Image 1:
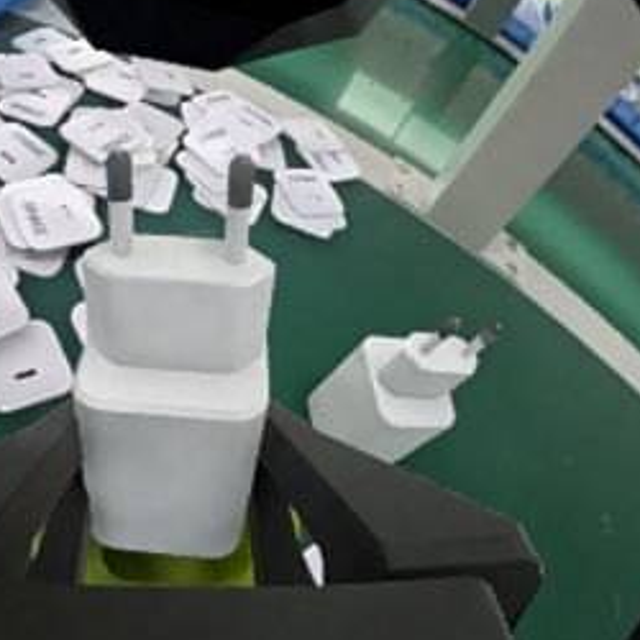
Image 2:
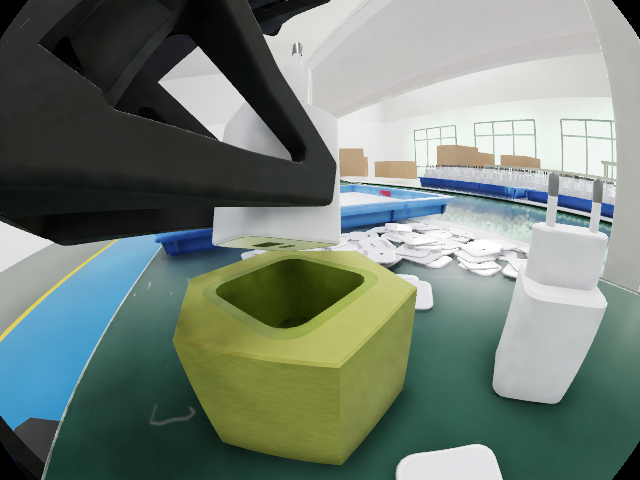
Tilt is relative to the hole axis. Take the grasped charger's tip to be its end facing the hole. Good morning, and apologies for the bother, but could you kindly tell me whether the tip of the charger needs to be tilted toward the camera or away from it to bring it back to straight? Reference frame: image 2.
Away

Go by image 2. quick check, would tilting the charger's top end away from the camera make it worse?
yes

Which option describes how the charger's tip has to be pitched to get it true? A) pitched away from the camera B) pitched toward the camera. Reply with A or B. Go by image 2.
A

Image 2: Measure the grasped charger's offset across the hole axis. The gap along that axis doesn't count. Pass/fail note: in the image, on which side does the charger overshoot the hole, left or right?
Left

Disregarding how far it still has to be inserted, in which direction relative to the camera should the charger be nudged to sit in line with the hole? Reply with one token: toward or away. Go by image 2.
toward

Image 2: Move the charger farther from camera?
No

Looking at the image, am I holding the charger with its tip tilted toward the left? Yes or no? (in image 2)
Yes
